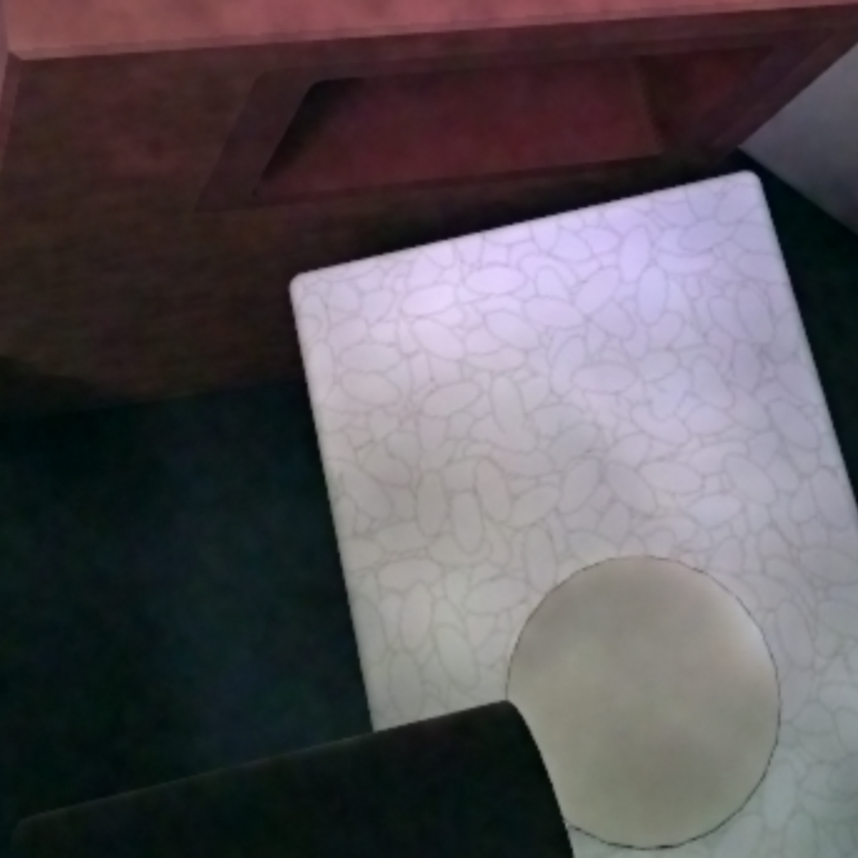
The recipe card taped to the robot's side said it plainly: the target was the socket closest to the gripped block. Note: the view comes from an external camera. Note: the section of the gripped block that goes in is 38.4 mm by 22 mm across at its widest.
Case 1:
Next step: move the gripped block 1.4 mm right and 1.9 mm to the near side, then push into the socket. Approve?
No. Roll the gripped block 20.9 degrees clockwise, as seen from its rear end. Then make that move, and guide it straight in.

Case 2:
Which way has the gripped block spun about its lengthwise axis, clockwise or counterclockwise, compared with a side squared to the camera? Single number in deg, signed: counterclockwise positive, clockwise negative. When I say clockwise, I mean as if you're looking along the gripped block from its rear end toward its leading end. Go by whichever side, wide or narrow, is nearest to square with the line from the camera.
-2.8

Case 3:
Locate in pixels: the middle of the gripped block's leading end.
[524, 251]

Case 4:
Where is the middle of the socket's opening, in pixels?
[509, 122]

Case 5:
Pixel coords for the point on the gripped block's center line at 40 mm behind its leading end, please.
[644, 746]

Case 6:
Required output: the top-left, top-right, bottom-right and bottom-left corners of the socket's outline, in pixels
[313, 80], [779, 44], [661, 154], [248, 198]

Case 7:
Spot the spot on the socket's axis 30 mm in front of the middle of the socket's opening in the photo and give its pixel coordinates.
[594, 466]

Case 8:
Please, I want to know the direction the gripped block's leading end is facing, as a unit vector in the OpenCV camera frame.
[-0.23, -0.91, 0.34]

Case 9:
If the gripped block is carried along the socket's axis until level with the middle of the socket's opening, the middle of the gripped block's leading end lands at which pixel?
[495, 133]

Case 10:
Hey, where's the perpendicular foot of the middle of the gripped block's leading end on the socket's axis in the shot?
[539, 242]
